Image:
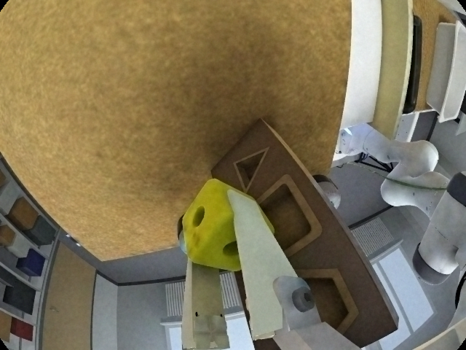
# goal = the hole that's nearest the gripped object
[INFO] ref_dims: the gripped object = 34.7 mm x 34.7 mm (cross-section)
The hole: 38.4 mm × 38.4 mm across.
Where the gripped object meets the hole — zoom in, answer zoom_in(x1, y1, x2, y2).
zoom_in(170, 140, 340, 310)
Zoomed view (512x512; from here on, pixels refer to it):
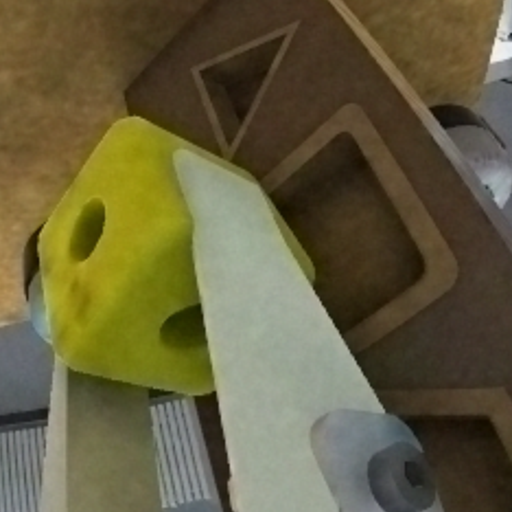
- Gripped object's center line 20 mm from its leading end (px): (155, 256)
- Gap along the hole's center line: 8.3 mm
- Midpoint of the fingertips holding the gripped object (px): (154, 229)
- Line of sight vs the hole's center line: 39 degrees

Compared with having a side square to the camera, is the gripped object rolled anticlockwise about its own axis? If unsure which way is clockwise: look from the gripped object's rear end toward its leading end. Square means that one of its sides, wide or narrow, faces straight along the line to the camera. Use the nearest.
No

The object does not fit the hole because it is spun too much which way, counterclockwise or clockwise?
counterclockwise

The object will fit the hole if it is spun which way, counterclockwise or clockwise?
clockwise

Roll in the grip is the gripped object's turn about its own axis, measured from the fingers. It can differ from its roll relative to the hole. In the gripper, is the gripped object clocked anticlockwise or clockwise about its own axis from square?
Anticlockwise
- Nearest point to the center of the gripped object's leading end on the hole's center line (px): (287, 240)

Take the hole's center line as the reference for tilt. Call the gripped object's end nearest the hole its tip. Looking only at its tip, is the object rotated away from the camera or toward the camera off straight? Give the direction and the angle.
Toward the camera, 5°

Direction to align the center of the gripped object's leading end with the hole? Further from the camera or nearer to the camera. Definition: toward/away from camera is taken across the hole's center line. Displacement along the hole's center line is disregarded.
Nearer
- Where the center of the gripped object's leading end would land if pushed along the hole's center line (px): (262, 292)
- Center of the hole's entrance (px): (312, 250)
